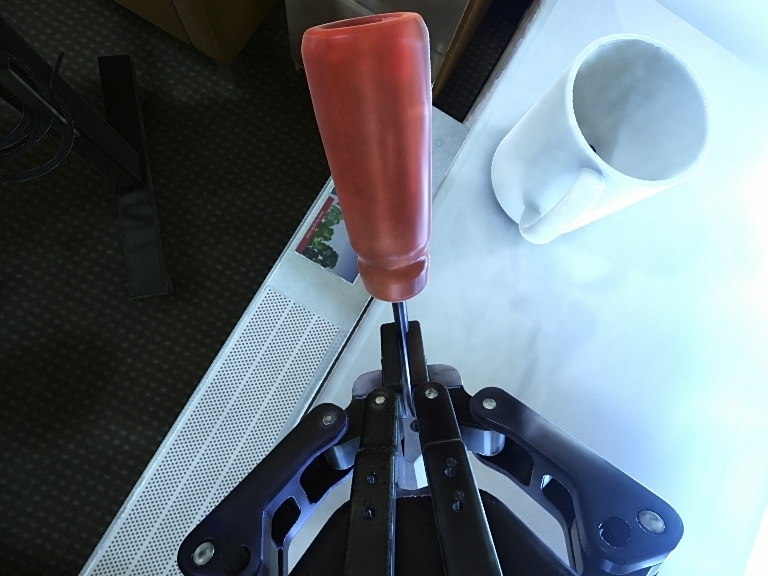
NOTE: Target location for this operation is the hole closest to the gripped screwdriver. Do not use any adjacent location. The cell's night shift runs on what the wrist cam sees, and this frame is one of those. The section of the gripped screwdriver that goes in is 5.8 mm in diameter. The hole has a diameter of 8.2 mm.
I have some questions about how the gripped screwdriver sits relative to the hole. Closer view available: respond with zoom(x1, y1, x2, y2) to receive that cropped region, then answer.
zoom(370, 380, 470, 480)
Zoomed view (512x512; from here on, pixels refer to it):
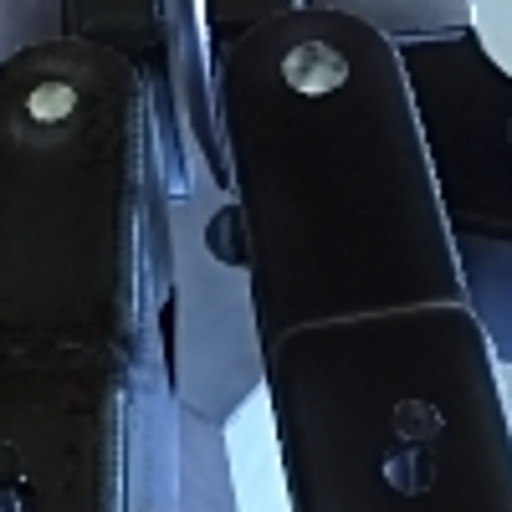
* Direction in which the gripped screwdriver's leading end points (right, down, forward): [0.13, 0.77, 0.62]
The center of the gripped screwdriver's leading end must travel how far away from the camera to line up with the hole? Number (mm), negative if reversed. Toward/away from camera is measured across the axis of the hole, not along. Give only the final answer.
-2.2
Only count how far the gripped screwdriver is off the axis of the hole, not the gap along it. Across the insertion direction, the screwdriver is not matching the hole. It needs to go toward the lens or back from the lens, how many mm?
Toward the lens, 2.2 mm.
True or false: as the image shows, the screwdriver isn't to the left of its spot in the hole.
False
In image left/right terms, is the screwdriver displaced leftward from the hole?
Yes
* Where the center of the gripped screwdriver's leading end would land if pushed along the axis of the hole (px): (232, 219)
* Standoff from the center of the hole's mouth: 5.1 mm
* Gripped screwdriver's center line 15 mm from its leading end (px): (214, 96)
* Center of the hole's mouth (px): (253, 232)
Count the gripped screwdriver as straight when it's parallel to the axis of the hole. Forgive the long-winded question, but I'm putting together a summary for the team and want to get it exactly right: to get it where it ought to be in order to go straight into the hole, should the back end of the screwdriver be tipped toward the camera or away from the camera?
Away
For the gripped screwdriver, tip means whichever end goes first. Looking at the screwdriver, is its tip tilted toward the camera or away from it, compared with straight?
away
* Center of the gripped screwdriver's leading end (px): (226, 182)
